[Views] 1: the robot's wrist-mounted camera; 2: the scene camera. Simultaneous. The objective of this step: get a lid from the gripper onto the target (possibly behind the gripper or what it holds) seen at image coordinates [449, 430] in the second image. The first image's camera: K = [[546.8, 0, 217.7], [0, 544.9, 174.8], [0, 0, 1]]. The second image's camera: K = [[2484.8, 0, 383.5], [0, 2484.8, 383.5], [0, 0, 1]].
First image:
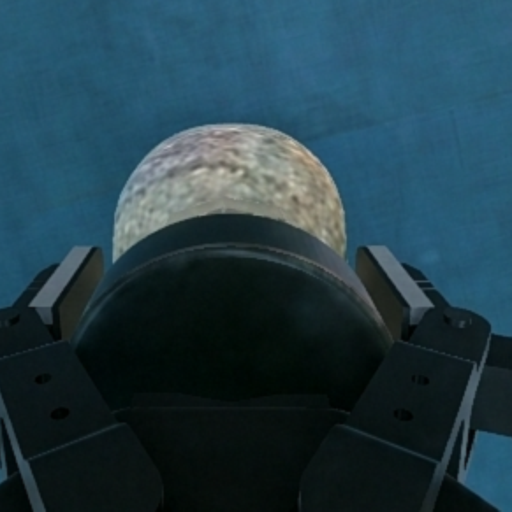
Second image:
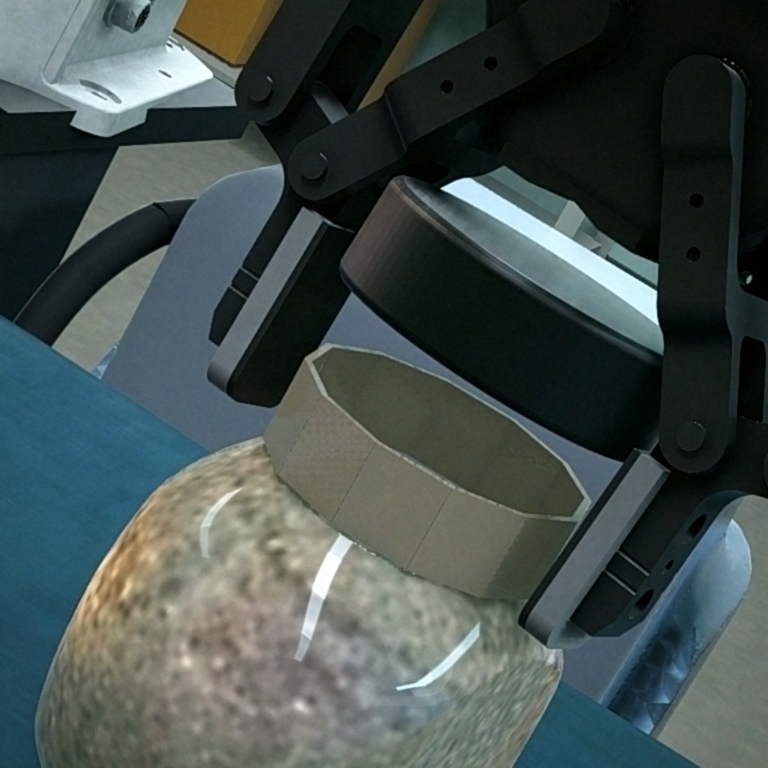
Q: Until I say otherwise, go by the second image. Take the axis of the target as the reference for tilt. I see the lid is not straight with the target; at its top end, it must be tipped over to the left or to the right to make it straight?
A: It must be tipped to the left.
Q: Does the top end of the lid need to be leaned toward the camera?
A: Yes
